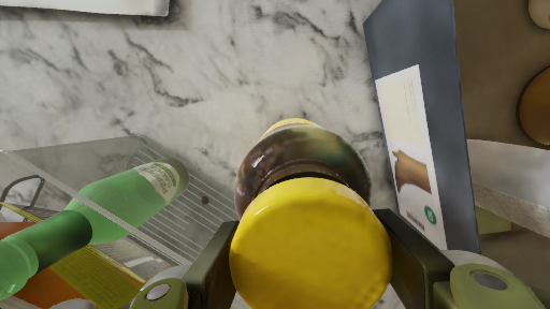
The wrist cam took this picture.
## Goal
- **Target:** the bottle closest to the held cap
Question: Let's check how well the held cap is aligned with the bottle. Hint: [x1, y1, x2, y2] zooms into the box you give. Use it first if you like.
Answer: [160, 69, 400, 309]
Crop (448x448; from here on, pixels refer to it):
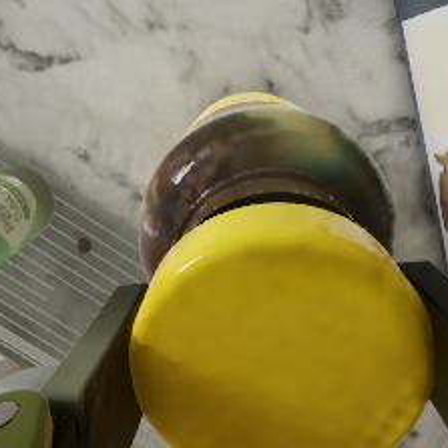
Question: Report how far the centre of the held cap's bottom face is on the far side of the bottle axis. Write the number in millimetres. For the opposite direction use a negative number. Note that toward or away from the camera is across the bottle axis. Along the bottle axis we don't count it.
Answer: 3.1
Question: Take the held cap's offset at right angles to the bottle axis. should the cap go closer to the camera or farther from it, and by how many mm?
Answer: closer to the camera, 3.1 mm
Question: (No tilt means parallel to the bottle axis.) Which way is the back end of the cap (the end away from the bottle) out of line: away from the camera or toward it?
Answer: Away from the camera
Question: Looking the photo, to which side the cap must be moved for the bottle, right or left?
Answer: Right
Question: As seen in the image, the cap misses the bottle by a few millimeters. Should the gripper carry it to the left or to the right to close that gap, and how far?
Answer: To the right, 0.9 mm
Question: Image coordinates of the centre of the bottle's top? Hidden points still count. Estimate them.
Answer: (273, 294)
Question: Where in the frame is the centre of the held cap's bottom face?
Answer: (273, 323)
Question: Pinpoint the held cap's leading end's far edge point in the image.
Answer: (289, 426)
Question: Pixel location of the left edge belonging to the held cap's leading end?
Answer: (146, 338)
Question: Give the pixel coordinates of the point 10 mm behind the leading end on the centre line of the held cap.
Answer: (278, 358)
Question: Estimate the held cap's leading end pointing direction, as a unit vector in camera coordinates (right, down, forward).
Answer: [0.05, -0.26, 0.96]
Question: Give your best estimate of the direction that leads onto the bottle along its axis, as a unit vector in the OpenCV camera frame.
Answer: [0.05, -0.20, 0.98]
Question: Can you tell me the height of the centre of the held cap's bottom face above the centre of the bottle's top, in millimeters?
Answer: 6.5
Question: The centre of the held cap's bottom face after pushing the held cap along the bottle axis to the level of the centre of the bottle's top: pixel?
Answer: (271, 307)
